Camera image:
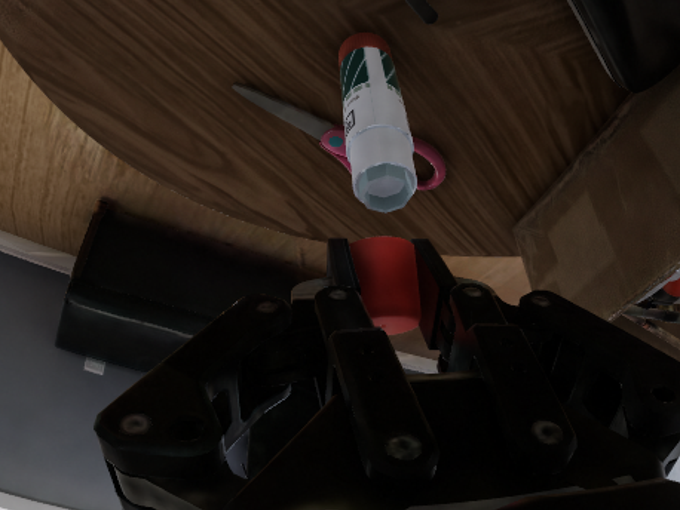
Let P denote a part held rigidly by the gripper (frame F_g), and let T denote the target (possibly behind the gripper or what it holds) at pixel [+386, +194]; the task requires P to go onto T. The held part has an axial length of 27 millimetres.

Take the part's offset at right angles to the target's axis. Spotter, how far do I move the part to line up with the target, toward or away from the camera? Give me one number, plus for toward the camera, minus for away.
+9.9 mm

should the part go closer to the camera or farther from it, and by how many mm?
closer to the camera, 9.9 mm

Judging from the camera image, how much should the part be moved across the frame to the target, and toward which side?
5.3 mm toward the right

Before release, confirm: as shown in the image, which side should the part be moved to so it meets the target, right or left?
Right

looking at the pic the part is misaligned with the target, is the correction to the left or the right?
to the right

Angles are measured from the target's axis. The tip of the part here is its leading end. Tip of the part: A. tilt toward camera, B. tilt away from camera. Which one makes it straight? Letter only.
B

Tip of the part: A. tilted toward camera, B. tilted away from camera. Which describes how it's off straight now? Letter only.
A

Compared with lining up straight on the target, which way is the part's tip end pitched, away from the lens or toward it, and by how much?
Toward the lens, 13°
